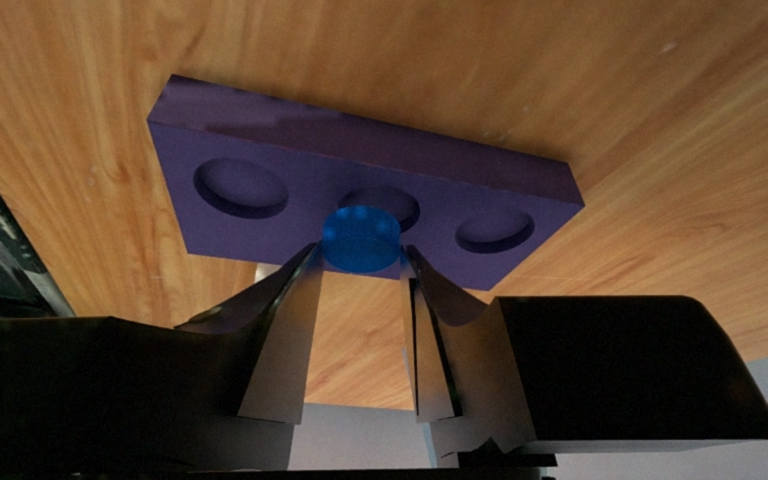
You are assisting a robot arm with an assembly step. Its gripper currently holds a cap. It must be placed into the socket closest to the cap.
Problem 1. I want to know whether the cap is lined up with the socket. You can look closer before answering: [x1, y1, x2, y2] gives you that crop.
[270, 100, 460, 290]
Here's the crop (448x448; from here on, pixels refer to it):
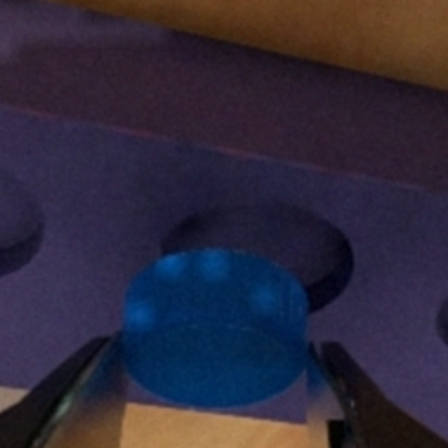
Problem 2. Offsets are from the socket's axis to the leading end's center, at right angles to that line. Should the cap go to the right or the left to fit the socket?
It should go to the right.
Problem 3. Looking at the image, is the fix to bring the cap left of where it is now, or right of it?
The fix is to bring it right.
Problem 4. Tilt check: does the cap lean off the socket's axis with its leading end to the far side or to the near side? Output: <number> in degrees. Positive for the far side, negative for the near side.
0
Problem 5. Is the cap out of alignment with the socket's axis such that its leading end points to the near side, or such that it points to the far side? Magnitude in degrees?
0°
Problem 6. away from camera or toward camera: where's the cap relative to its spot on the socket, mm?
toward camera, 7.1 mm
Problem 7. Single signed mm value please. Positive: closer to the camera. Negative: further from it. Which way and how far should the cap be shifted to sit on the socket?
-7.1
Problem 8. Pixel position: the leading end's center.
(216, 306)
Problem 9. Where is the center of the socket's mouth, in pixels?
(255, 268)
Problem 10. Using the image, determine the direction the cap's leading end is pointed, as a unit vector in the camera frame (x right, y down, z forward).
[-0.02, -0.83, 0.56]
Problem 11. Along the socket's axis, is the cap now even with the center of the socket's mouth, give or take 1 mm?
no
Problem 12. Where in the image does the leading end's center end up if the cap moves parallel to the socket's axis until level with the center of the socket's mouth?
(218, 242)
